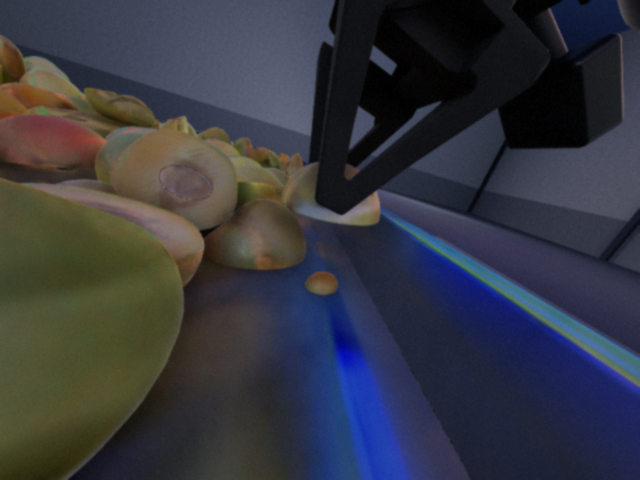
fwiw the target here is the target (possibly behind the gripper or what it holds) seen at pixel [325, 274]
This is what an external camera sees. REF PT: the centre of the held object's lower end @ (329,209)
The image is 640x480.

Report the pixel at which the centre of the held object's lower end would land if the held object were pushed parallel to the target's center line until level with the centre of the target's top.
(312,268)

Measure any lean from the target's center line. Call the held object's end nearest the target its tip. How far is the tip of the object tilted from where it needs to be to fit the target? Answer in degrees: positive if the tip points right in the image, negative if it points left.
+4°

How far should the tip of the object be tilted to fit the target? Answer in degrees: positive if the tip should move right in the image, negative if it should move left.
-4°

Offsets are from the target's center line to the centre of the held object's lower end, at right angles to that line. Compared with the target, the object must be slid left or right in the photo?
Right

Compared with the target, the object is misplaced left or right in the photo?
Left

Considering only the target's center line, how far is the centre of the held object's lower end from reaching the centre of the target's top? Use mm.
40 mm

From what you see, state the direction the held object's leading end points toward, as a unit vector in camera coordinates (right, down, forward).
[-0.19, 0.91, 0.36]
